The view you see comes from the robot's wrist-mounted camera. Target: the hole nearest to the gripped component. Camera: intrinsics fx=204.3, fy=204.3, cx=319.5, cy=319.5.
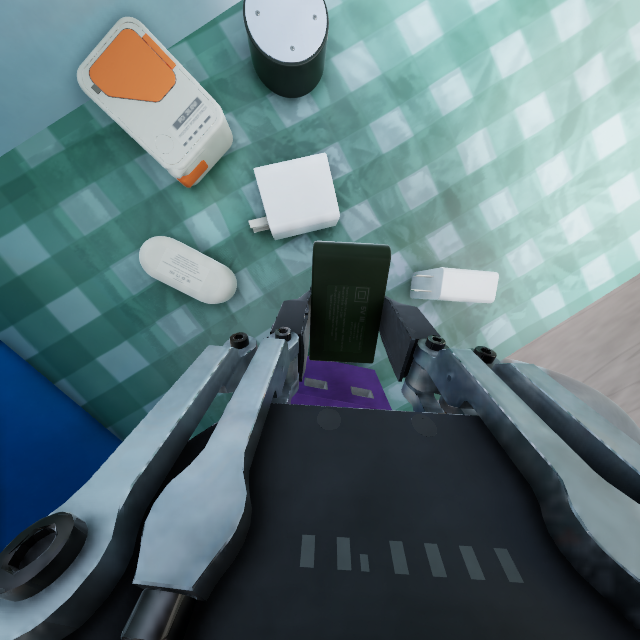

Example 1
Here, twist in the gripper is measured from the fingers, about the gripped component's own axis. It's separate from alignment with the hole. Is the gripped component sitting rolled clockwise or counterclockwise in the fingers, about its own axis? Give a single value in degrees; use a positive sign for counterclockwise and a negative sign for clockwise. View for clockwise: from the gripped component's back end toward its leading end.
1
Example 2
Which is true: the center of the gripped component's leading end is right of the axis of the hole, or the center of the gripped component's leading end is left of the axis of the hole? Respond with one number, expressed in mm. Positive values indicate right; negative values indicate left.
8.7
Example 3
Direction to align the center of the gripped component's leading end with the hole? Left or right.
left
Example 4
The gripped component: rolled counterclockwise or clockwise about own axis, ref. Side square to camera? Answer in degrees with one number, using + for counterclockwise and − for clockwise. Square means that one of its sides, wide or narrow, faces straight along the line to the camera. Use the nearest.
6
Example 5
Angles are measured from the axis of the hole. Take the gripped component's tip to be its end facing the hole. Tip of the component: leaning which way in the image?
Right
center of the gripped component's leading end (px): (336, 360)
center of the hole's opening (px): (315, 383)
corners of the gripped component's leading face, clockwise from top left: (326, 357), (345, 358), (346, 363), (326, 362)
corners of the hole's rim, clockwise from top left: (306, 378), (325, 381), (326, 389), (305, 385)
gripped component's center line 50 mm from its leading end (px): (342, 292)
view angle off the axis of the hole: 51°
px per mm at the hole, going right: 1.3
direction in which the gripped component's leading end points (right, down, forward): [-0.05, 0.93, 0.37]
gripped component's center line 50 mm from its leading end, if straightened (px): (359, 295)
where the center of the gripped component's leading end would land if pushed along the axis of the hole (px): (327, 385)
